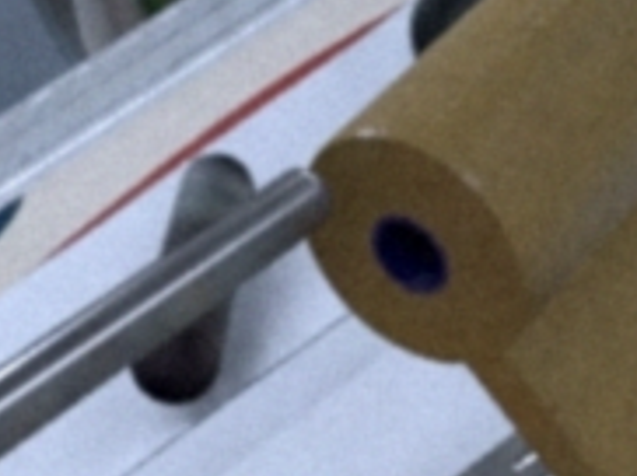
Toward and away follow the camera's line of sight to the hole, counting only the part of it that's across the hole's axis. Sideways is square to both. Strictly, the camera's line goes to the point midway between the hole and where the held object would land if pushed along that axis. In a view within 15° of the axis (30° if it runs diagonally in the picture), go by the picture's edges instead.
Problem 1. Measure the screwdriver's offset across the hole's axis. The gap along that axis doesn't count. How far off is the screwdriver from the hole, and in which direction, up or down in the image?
7.3 mm up
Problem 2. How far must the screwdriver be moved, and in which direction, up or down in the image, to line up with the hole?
7.3 mm down
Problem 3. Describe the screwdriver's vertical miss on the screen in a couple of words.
Too far up
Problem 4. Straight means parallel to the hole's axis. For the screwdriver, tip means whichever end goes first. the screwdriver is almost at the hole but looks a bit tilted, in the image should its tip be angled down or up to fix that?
its tip should be angled up.
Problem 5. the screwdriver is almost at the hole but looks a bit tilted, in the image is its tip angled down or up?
its tip is angled down.
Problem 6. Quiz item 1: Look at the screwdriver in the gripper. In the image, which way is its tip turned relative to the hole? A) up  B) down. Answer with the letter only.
B
